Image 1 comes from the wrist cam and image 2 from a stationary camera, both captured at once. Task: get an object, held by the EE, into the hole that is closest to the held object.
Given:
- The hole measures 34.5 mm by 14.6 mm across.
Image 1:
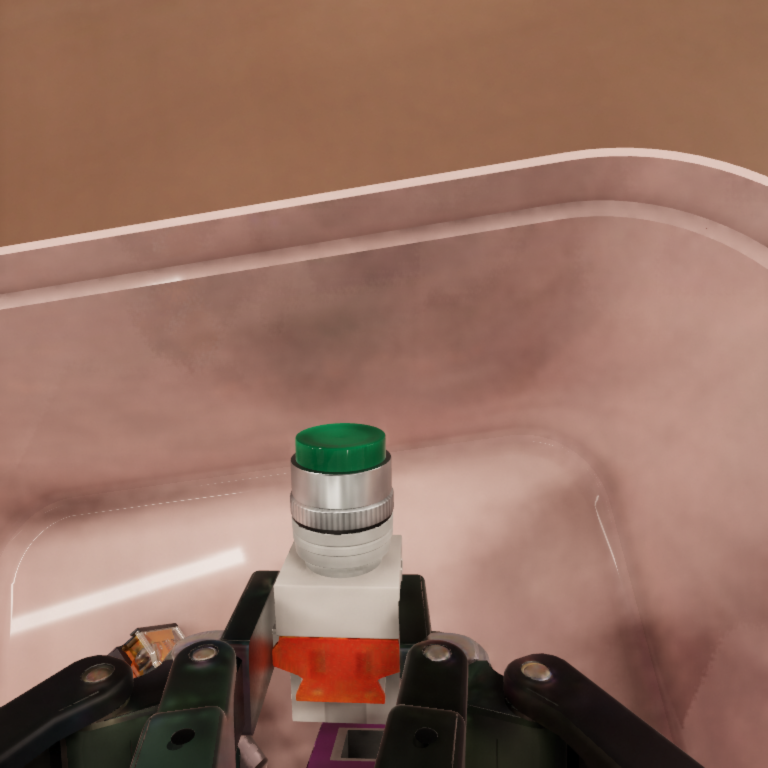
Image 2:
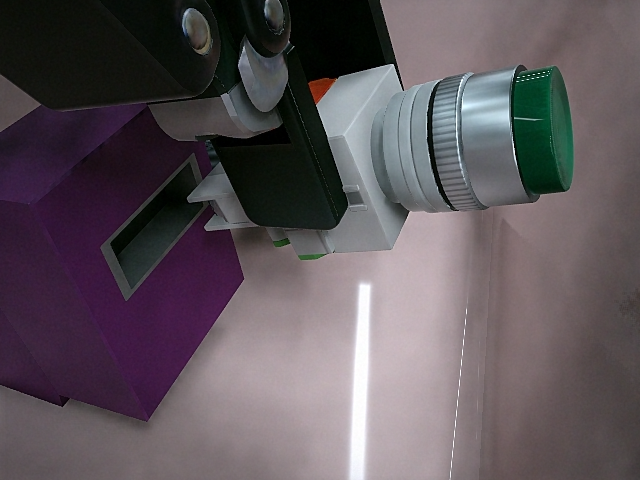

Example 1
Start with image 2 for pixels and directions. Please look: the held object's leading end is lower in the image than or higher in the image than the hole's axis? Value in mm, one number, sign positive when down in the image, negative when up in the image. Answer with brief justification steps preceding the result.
Leading end at (226, 180), hole at (161, 222)
Gap along the axis ≈ 11.4 mm
Pushed straight in, it lands at (189, 176)
Its miss has a component of 49.8 px up in the image
Scale that way ≈ 3.85 px/mm
Offset = 49.8 / 3.85 = 12.9 mm
Final answer: -12.9

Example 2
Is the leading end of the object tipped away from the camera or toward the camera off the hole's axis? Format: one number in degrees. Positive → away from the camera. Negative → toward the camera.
11

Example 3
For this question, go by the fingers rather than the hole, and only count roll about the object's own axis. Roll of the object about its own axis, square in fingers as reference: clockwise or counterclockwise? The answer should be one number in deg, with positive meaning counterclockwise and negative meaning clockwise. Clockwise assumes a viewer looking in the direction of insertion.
-3

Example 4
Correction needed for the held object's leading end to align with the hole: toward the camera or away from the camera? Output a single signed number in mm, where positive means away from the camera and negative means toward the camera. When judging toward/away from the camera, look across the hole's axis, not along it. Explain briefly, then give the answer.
Image 2: leading end at (226, 180), hole at (161, 222)
Image 1: leading end at (348, 709), hole at (403, 744)
Let g be the gap along the axis, d the offset away from image 2's camera, and s the offset downward in image 2
s ≈ -12.9 mm
In image 2 it looks 14.3 mm out along the axis: 0.8 g + 0.59 d + 0.03 s = 14.3
In image 1 it looks -15.6 mm across the axis (right is positive): -0.74 d + 0.68 s = -15.6
Solving: g = 11.6 mm, d = 9.2 mm
Final answer: -9.2

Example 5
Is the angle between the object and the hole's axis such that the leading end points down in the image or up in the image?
Down

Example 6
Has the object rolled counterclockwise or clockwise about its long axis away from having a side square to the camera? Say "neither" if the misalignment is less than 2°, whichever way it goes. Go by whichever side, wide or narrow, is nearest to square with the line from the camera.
Counterclockwise
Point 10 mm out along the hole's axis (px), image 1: (402, 708)
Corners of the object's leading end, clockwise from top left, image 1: (299, 694), (400, 698), (399, 725), (292, 721)
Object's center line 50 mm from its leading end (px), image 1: (343, 549)
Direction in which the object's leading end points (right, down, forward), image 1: [0.01, 0.98, 0.20]
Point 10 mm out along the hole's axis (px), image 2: (195, 227)
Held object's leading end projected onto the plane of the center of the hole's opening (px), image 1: (348, 751)
